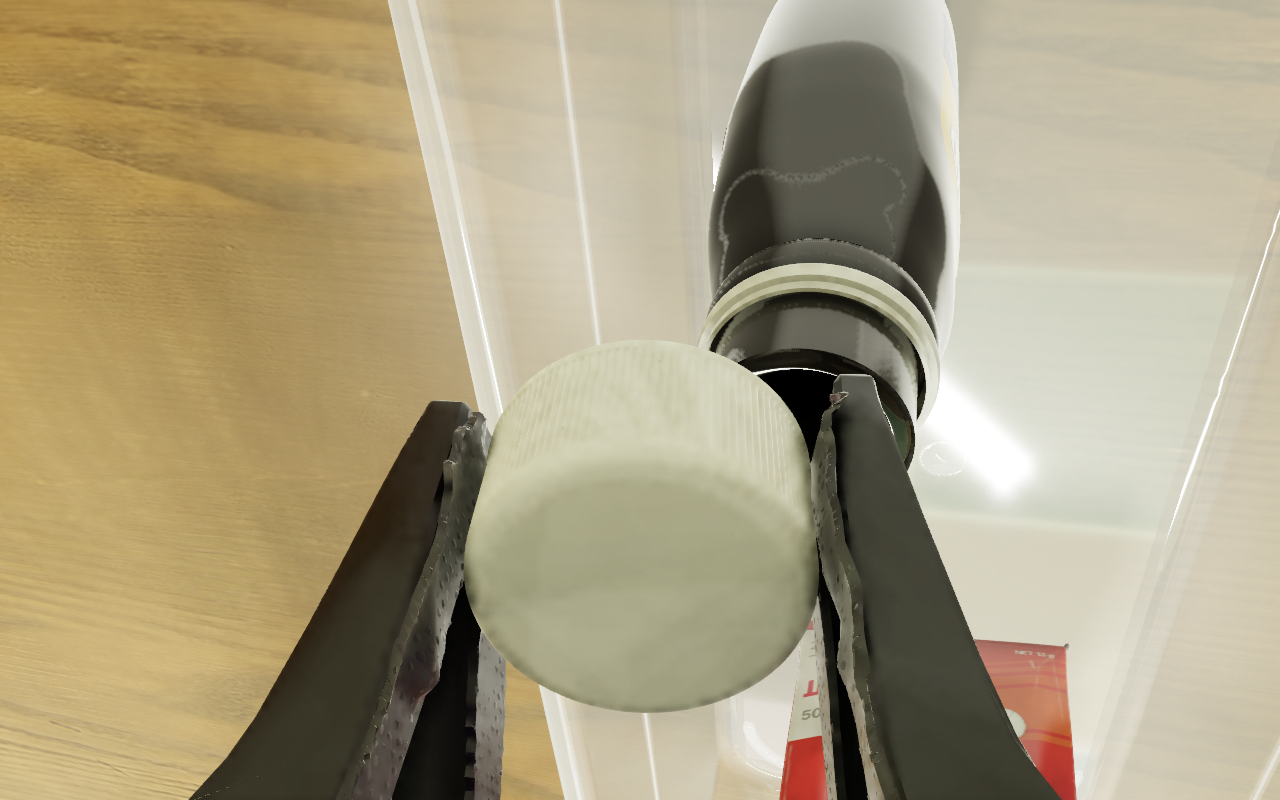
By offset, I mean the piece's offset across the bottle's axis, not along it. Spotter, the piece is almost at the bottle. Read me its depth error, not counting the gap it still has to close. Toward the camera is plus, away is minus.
+9.0 mm
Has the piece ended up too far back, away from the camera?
No
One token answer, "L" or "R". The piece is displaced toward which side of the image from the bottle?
L
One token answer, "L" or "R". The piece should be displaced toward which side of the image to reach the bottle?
R
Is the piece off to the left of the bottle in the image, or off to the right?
It's off to the left.
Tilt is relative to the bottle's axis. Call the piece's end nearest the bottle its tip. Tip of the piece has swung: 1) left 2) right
1
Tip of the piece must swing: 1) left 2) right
2
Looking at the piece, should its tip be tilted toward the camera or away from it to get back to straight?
toward
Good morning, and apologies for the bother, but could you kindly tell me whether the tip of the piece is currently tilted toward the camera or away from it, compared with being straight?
Away
